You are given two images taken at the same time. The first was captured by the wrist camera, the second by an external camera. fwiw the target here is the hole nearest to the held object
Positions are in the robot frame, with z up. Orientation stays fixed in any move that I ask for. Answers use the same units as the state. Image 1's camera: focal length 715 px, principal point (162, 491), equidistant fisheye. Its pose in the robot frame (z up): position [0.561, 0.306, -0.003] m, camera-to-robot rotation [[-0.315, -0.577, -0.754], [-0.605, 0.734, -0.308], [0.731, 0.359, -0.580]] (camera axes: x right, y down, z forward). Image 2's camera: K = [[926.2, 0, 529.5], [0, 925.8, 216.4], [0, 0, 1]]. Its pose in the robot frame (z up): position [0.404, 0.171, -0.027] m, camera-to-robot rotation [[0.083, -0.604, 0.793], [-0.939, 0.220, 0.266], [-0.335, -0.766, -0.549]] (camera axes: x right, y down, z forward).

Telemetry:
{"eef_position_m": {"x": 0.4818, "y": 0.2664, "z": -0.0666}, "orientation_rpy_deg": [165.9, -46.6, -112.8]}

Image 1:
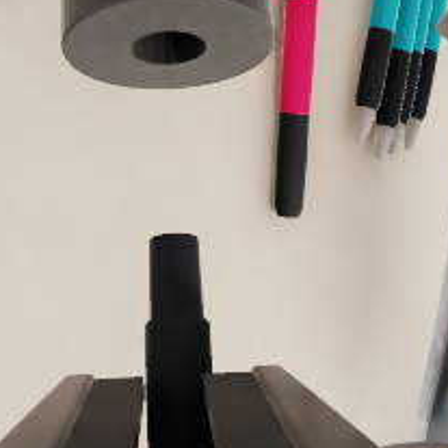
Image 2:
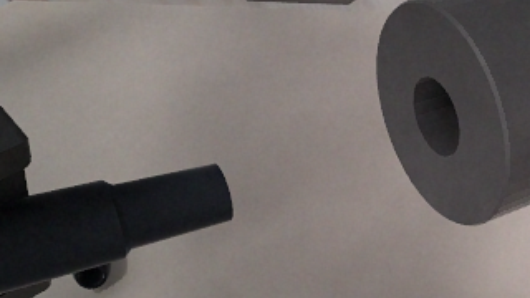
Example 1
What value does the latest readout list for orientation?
[165.9, -46.6, -112.8]

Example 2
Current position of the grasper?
{"x": 0.4818, "y": 0.2664, "z": -0.0666}
